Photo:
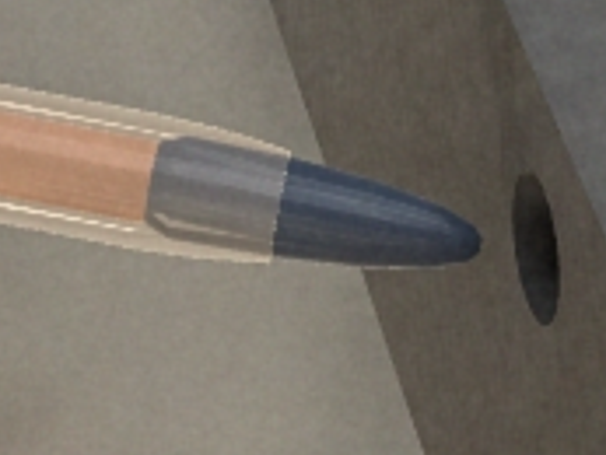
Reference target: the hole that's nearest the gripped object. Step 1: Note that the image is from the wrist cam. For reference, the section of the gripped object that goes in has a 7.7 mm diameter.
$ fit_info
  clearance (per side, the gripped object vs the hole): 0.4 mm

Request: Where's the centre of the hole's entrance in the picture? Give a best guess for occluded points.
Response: (535, 247)
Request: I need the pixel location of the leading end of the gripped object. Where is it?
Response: (480, 245)
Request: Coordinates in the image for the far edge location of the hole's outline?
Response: (514, 249)
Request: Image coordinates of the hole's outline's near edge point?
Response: (557, 245)
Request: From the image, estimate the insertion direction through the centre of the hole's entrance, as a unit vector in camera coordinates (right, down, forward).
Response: [0.99, -0.09, 0.05]
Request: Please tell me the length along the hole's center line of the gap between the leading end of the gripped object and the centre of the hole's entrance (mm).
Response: 2.2 mm
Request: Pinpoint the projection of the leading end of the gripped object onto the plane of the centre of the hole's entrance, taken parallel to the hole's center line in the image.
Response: (519, 241)
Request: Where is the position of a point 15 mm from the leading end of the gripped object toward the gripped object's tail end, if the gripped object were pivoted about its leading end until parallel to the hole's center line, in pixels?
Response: (213, 272)
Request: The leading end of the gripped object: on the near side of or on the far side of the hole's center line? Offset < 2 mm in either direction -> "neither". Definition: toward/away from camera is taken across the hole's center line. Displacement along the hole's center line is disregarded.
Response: Far side
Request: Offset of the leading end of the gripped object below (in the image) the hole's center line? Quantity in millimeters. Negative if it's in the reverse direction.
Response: -0.4
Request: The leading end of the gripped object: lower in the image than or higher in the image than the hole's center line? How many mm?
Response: Higher, 0.4 mm
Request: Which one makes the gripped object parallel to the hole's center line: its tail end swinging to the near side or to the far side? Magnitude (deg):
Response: Near side, 12°
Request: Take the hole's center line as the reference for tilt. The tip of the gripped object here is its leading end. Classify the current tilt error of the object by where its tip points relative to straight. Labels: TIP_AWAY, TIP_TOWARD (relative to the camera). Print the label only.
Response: TIP_TOWARD
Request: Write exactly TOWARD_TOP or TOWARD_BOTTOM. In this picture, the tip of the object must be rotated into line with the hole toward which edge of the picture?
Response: TOWARD_TOP
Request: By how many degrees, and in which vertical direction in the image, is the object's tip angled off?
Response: 17° down
